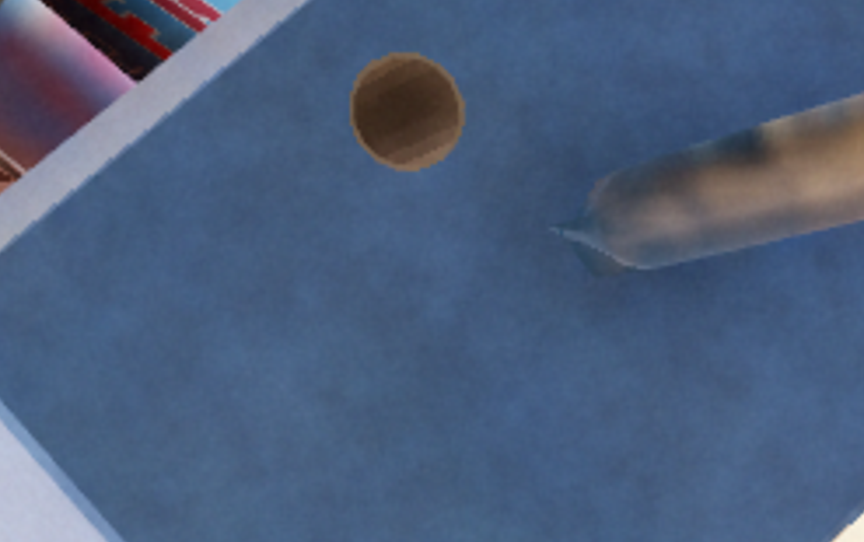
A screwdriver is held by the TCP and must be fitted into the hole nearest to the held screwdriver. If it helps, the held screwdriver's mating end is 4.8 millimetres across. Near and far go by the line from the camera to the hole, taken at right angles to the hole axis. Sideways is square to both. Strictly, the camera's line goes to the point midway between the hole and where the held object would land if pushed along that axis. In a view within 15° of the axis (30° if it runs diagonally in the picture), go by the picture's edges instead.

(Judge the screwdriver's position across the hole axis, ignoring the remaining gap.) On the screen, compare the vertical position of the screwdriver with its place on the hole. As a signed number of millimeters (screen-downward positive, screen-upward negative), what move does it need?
-8.6 mm
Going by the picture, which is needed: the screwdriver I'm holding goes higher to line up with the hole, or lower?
higher
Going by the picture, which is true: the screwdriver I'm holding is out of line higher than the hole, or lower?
lower
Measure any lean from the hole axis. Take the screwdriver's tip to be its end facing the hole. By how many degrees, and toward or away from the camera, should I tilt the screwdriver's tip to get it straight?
2.3 degrees, toward the camera.
